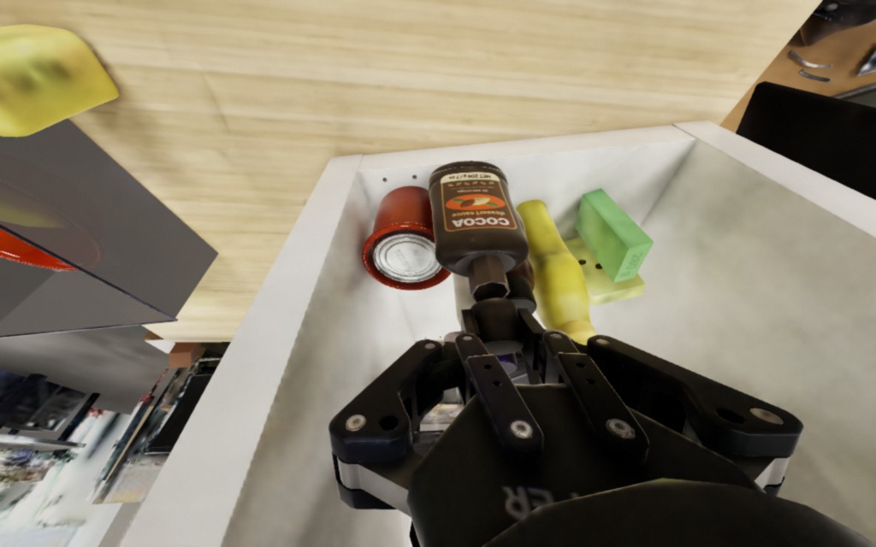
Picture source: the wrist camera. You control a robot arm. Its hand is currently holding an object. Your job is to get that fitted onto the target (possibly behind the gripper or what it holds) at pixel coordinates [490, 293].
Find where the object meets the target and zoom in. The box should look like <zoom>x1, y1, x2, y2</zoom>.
<zoom>450, 260, 550, 360</zoom>
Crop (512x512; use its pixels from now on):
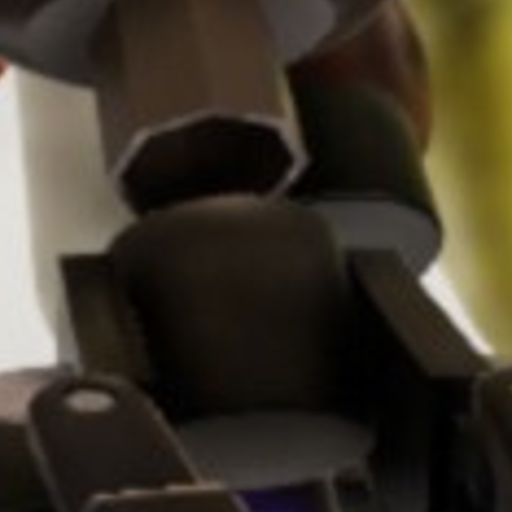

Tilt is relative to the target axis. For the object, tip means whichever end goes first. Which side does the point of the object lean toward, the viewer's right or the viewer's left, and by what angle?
The viewer's right, 3°

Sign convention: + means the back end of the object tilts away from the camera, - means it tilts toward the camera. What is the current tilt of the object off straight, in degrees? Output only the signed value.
+5

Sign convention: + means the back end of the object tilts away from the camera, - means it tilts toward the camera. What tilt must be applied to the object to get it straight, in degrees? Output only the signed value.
-5

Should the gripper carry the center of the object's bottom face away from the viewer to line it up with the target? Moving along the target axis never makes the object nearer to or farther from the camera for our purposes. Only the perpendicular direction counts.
no

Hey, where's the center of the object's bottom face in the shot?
(218, 251)

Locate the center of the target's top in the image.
(206, 170)

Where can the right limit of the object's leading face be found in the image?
(341, 236)

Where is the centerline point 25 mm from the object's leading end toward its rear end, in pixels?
(246, 442)

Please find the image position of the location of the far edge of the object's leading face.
(229, 300)

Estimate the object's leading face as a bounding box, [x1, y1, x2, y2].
[101, 193, 339, 302]

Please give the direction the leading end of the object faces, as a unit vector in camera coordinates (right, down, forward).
[-0.01, -0.82, 0.58]

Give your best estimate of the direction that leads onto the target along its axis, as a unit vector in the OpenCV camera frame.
[-0.03, -0.76, 0.65]

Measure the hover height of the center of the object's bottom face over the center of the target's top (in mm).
6 mm

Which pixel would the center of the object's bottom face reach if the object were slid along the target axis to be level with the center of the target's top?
(210, 212)
